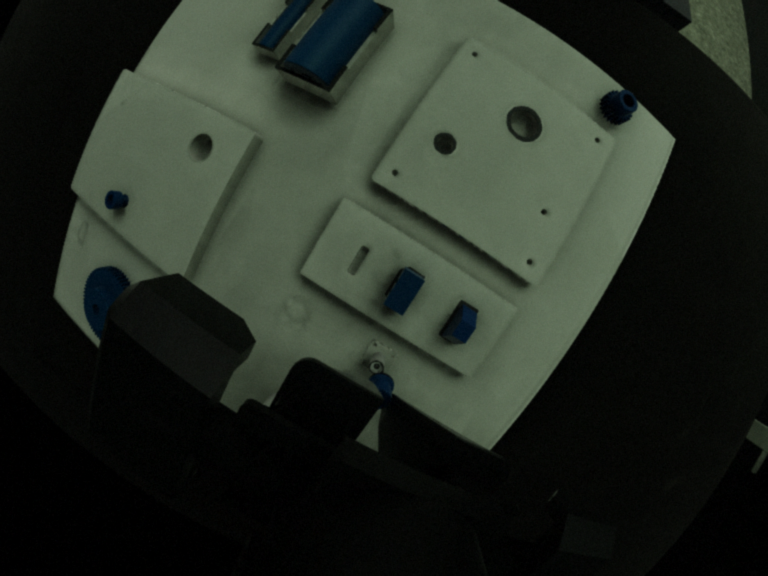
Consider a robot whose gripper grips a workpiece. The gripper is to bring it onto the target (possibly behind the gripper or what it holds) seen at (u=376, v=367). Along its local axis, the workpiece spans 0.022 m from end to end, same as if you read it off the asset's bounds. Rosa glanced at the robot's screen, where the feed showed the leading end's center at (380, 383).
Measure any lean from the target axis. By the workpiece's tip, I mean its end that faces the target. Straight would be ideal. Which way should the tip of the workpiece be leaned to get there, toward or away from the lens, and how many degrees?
Away from the lens, 7.9°
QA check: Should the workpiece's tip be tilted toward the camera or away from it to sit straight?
The tip should be tilted 7.9° away from the camera.
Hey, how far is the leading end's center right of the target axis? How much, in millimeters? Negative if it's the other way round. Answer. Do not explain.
4.2
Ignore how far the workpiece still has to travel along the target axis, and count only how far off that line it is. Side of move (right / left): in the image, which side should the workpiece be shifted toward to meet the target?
Left
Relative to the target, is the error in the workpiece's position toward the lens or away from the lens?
Away from the lens
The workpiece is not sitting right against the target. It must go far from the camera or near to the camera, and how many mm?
Near to the camera, by 5.0 mm.
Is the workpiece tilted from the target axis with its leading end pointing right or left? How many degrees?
right, 0.2°
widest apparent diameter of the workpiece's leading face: 27 px
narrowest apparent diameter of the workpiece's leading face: 22 px
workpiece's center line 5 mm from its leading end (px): (380, 388)
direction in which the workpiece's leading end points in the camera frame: [0.09, -0.28, 0.96]
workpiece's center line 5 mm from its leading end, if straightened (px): (380, 387)
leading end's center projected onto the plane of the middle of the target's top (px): (382, 377)
